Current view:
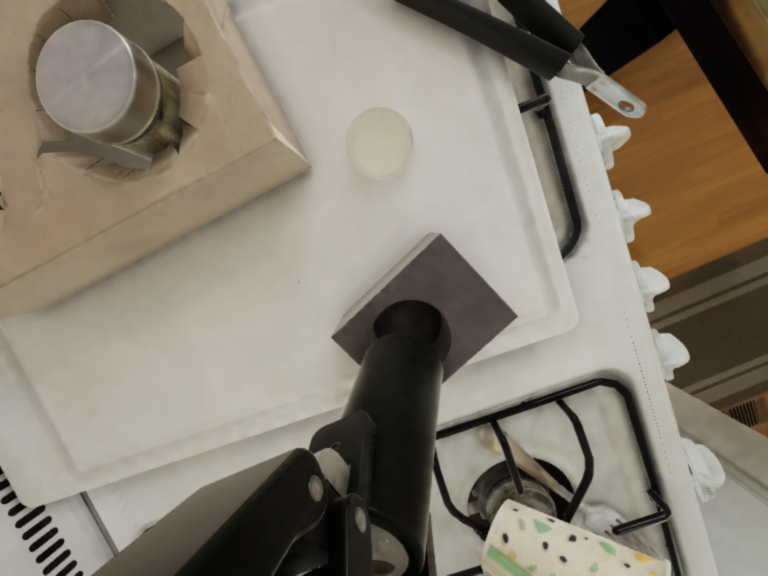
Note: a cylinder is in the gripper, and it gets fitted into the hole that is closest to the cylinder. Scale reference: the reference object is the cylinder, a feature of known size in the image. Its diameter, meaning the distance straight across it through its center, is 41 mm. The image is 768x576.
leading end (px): (402, 367)
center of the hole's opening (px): (410, 339)
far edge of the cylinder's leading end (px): (409, 399)
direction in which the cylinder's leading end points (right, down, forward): [0.19, -0.40, 0.90]
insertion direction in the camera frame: [0.01, -0.16, 0.99]
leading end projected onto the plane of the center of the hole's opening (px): (401, 357)
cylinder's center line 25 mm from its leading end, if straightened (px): (404, 388)
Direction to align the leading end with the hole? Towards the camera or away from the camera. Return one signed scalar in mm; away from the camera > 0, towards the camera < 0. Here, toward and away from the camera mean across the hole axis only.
-10
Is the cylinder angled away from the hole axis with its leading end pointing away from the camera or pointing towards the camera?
towards
